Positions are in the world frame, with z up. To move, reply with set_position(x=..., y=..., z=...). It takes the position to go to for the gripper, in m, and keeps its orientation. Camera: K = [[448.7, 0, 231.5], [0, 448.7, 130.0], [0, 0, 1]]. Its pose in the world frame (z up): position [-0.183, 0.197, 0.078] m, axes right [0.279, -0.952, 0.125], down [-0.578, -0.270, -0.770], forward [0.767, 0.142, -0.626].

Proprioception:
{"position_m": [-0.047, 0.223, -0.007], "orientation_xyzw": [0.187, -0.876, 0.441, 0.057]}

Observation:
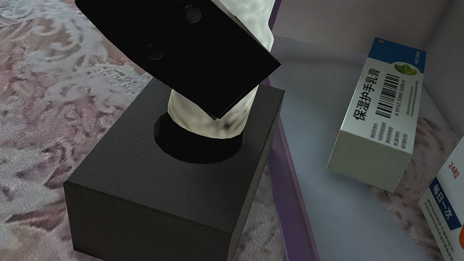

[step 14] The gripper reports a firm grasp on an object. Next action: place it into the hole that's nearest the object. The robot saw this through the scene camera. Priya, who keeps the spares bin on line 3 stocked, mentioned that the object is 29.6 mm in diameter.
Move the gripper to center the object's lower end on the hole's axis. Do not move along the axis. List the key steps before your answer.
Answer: Now at [-0.047, 0.223, -0.007]
Move by [0.000, 0.002, 0.000]
x: -0.047 + 0.000 = -0.047
y: 0.223 + 0.002 = 0.225
z: -0.007 + 0.000 = -0.007
Answer: set_position(x=-0.047, y=0.225, z=-0.007)
